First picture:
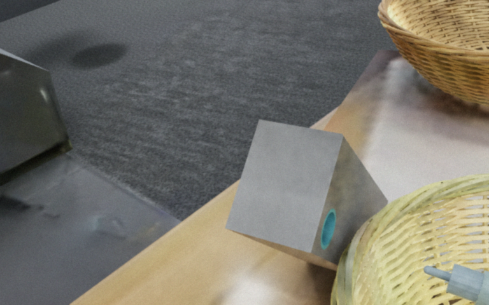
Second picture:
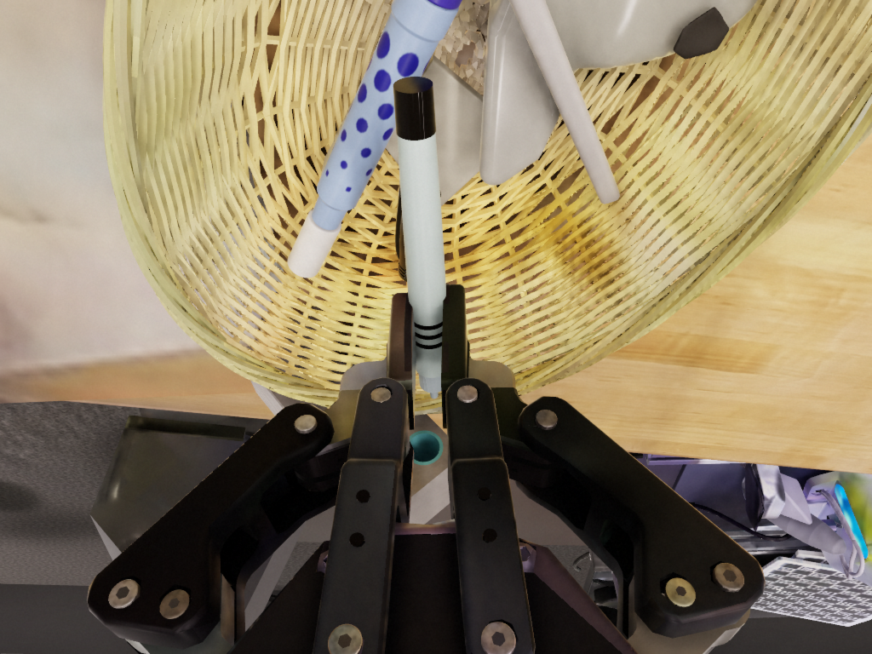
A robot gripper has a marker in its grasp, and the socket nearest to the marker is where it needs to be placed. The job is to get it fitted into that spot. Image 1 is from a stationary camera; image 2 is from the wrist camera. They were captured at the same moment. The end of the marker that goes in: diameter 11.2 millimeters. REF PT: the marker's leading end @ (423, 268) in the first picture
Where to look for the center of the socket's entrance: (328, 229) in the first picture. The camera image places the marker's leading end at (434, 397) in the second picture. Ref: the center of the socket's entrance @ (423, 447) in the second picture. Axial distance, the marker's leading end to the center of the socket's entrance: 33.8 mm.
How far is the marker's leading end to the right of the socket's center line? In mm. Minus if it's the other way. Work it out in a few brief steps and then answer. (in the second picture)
Leading end at (434, 397), socket at (423, 447)
Gap along the axis ≈ 33.8 mm
Pushed straight in, it lands at (437, 444)
Its miss has a component of 13.7 px right
Scale that way ≈ 2.61 px/mm
Offset = 13.7 / 2.61 = 5.2 mm
So: 5.2
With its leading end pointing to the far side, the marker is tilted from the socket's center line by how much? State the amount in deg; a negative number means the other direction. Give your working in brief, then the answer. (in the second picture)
Leading end at (434, 397)
50 mm back along its center line: (426, 286)
If it were straight, that would be at (428, 300)
The difference has a component of 14.9 px to the far side
At about 2.65 px/mm, that's 14.9 / 2.65 = 5.6 mm
Its rear end leans asin(5.6 / 50) = 6° that way, so its leading end points to the near side
So: -6
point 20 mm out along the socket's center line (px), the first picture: (385, 243)
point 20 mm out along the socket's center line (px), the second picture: (421, 420)
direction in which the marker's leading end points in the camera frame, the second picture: [0.04, 0.71, 0.70]
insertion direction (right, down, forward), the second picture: [0.03, 0.63, 0.78]
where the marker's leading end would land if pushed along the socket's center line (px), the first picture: (323, 240)
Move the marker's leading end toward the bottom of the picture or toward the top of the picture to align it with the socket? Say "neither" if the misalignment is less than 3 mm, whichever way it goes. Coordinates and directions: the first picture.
up
